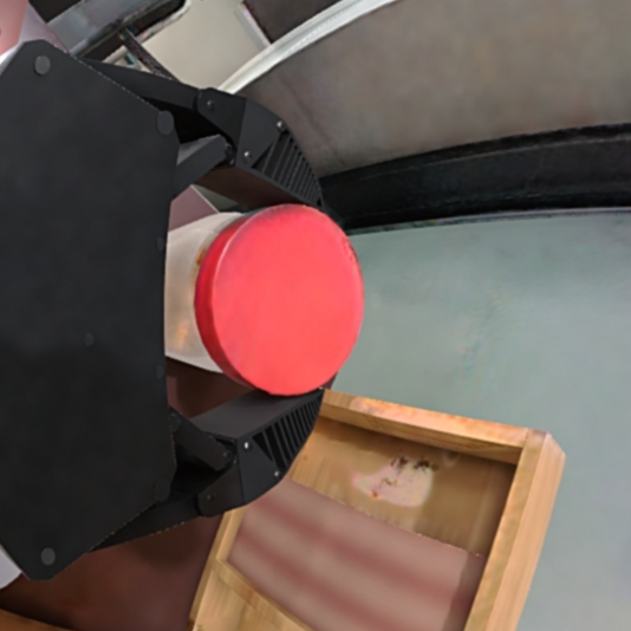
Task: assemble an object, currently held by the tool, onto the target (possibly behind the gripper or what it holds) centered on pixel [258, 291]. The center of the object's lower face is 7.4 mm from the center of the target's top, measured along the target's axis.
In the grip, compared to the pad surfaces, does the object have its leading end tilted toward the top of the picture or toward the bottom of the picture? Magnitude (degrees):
0°
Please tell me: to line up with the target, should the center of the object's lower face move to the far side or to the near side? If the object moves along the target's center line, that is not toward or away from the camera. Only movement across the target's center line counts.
near side
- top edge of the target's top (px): (262, 212)
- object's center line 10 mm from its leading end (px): (289, 299)
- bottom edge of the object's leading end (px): (278, 389)
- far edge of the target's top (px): (318, 292)
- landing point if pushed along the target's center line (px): (266, 299)
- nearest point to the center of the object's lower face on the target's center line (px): (268, 291)
